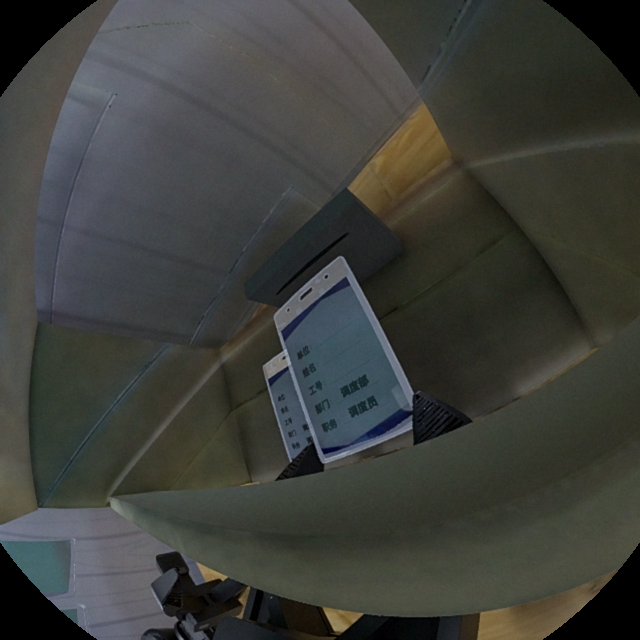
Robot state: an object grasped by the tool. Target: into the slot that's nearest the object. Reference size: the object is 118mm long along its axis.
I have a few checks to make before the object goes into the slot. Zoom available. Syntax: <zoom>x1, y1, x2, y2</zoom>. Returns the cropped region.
<zoom>150, 150, 490, 490</zoom>
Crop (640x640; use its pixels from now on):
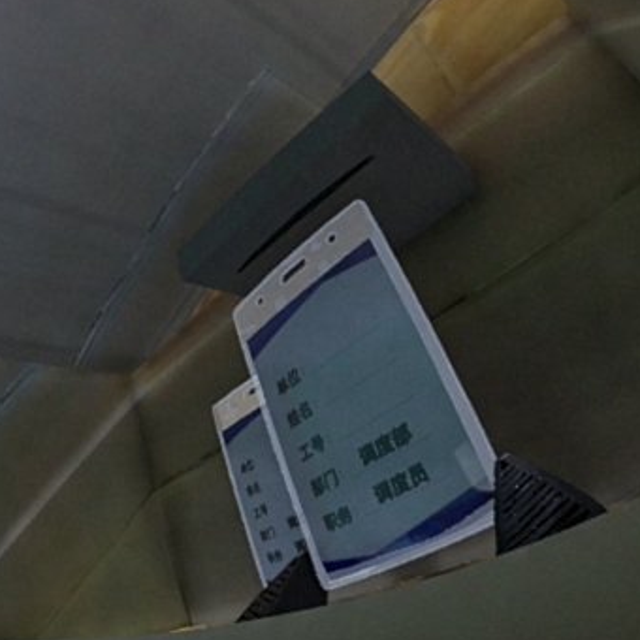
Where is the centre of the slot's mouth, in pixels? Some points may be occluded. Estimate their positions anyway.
[297, 217]
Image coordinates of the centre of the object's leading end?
[289, 258]
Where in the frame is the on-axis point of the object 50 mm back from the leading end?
[333, 369]
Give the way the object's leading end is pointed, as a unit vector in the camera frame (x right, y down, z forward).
[-0.33, -0.81, 0.48]
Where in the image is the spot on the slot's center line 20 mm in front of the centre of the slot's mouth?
[313, 257]
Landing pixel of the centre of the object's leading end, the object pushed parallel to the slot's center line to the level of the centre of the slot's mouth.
[282, 237]
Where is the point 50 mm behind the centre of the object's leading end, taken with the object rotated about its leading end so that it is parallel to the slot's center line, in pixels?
[331, 373]
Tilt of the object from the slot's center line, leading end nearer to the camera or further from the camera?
further
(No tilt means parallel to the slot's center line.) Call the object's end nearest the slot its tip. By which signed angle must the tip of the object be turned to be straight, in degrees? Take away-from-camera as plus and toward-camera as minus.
-3°
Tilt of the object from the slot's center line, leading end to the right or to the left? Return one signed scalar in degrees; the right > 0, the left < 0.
-2
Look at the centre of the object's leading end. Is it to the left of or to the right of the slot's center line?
left
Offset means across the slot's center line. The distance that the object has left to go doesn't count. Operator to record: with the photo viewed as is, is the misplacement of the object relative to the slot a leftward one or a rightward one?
Leftward
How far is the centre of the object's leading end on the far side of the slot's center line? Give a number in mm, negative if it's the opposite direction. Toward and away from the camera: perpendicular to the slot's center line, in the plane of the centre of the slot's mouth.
9.2
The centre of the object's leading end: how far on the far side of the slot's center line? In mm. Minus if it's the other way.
9.2
